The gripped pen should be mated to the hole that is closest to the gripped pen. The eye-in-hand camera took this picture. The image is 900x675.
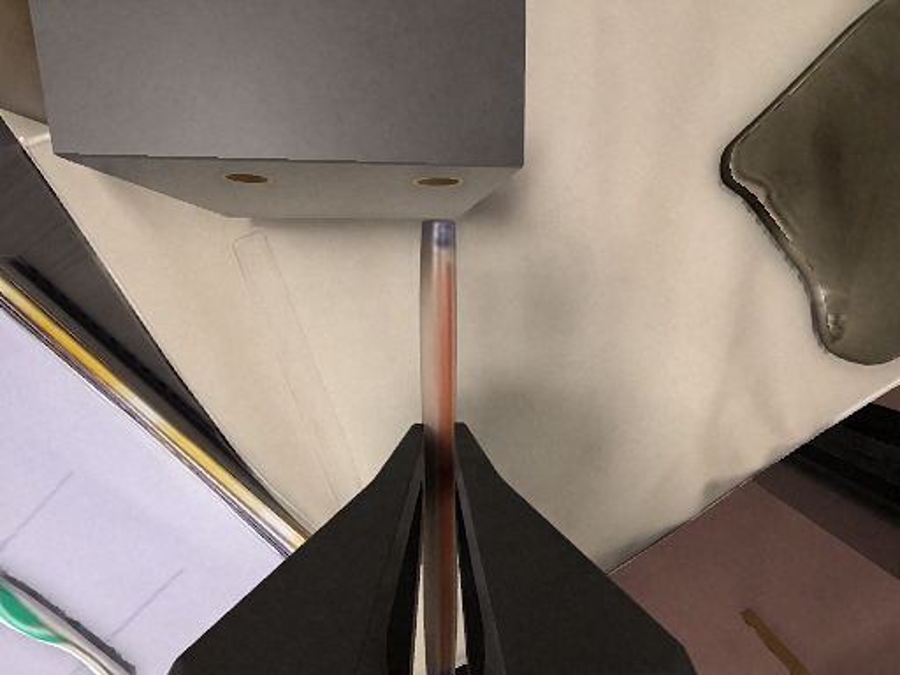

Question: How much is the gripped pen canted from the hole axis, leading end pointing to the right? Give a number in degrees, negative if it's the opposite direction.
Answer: 1.0
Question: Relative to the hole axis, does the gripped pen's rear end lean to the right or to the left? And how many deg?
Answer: left, 1.0 deg
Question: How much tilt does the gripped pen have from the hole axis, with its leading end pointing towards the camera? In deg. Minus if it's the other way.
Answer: -6.1
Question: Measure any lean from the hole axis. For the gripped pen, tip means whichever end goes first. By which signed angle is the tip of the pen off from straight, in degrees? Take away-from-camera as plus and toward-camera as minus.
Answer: +6.1°
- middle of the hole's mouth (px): (438, 182)
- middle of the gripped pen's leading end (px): (438, 222)
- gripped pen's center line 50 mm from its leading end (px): (439, 404)
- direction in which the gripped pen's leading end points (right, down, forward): [0.00, -1.00, -0.05]
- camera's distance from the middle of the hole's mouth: 11.6 cm
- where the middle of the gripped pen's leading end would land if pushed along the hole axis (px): (437, 182)
